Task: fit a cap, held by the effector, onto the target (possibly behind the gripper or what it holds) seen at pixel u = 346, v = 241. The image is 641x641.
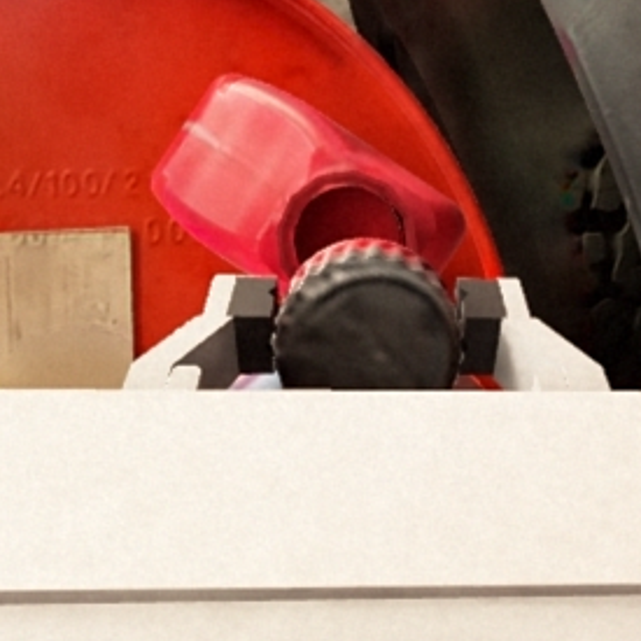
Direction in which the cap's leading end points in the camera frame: [-0.04, -0.12, 0.99]

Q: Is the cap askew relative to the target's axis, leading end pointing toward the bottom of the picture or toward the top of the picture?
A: Up
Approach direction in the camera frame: [-0.04, -0.03, 1.00]
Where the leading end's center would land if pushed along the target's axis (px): [366, 319]

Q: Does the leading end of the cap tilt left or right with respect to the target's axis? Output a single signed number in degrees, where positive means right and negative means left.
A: 0
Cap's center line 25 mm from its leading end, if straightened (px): [368, 340]

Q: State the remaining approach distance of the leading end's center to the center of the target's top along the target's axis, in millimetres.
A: Can't tell exactly from nearly end-on: roughly 1 to 21 mm. A side view would settle it.

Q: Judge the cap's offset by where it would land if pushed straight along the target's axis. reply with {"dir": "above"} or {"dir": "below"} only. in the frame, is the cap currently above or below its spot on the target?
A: {"dir": "below"}
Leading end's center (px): [367, 326]

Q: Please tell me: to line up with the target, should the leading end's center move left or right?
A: Left

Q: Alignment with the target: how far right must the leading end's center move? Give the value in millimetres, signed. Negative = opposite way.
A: -5.5
